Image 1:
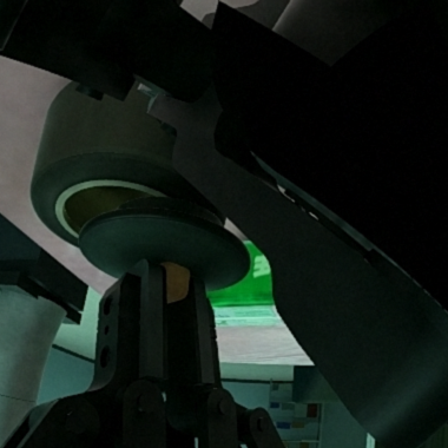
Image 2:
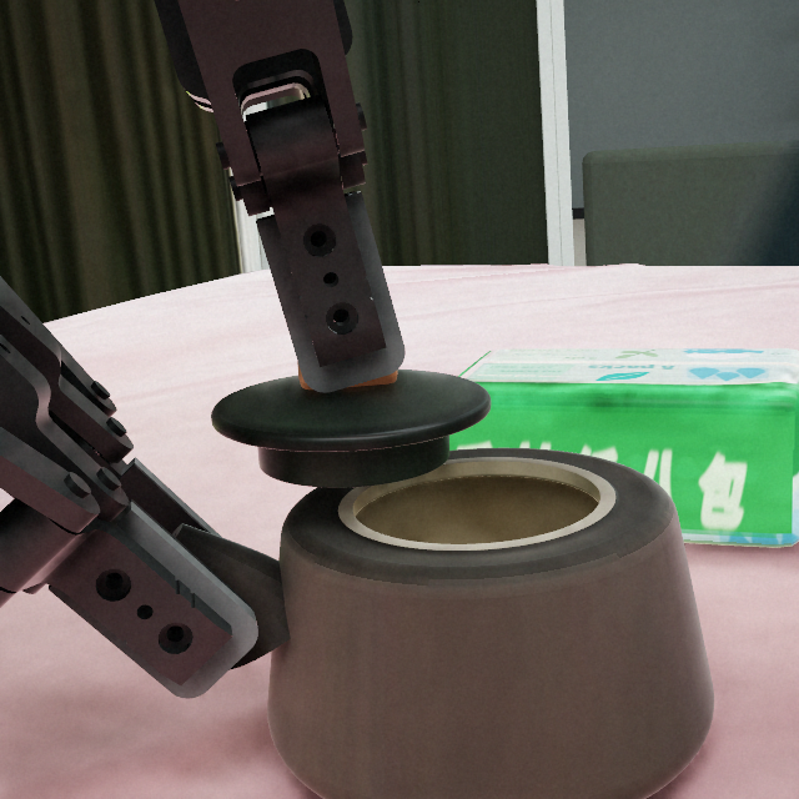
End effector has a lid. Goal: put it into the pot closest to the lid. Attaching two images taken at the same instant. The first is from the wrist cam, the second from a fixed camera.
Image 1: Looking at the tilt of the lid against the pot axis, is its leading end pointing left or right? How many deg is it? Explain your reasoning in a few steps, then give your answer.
Leading end at [168, 229]
10 mm back along its center line: [164, 254]
If it were straight, that would be at [164, 254]
The difference has a component of 0.5 px left
At about 2.84 px/mm, that's 0.5 / 2.84 = 0.2 mm
Its rear end leans asin(0.2 / 10) = 1° that way, so its leading end points right
Answer: right, 1 degree
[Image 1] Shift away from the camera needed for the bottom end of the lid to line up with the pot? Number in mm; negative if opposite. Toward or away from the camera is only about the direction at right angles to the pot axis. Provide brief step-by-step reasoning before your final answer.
Image 1: leading end at [168, 229], pot at [123, 224]
Image 2: leading end at [354, 457], pot at [475, 498]
Let g be the gap along the axis, d the offset away from image 1's camera, and s the offset to the right in image 1
s ≈ 17.8 mm
In image 1 it looks -1.7 mm out along the axis: 0.86 g + 0.51 d - 0.04 s = -1.7
In image 2 it looks -25.9 mm across the axis (right is positive): 0.81 d - 0.59 s = -25.9
Solving: g = 10.1 mm, d = -19.0 mm
Answer: 19.0
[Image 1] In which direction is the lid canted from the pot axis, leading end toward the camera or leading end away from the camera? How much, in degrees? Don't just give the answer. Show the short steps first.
Leading end at [168, 229]
10 mm back along its center line: [164, 254]
If it were straight, that would be at [164, 254]
The difference has a component of 0.4 px away from the camera
At about 1.29 px/mm, that's 0.4 / 1.29 = 0.3 mm
Its rear end leans asin(0.3 / 10) = 2° that way, so its leading end points toward the camera
Answer: toward, 2 degrees
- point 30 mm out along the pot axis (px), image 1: [109, 289]
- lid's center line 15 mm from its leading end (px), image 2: [350, 391]
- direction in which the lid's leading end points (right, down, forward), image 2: [0.05, 0.97, 0.24]
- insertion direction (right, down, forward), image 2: [0.08, 0.97, 0.24]
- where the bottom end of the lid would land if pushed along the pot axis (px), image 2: [358, 501]
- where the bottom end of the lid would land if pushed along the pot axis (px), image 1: [171, 207]
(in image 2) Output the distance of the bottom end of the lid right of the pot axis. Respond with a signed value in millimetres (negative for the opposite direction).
-25.7
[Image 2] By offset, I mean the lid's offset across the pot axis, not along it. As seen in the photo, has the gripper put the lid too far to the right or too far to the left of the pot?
It has put it too far to the left.
